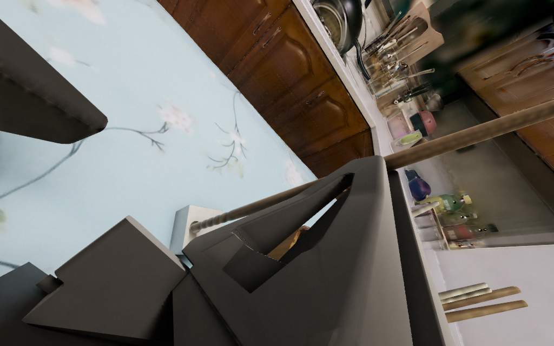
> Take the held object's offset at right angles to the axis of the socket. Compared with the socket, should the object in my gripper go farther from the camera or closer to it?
It should go farther from the camera.
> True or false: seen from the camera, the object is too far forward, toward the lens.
True
